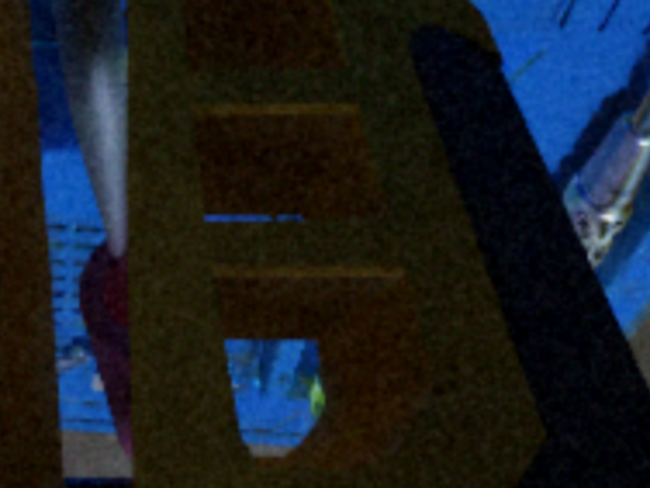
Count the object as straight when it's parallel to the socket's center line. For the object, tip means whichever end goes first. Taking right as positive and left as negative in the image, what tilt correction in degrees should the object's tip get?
3°
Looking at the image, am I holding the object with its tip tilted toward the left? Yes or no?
Yes
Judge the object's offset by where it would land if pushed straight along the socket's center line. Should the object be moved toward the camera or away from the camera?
toward the camera
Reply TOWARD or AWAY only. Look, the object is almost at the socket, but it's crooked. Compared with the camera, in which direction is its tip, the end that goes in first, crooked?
TOWARD
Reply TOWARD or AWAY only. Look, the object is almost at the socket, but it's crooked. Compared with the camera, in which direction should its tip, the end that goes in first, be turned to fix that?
AWAY
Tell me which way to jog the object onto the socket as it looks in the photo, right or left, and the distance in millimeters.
Right, 2 millimeters
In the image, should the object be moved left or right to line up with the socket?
Right
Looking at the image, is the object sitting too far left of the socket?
Yes
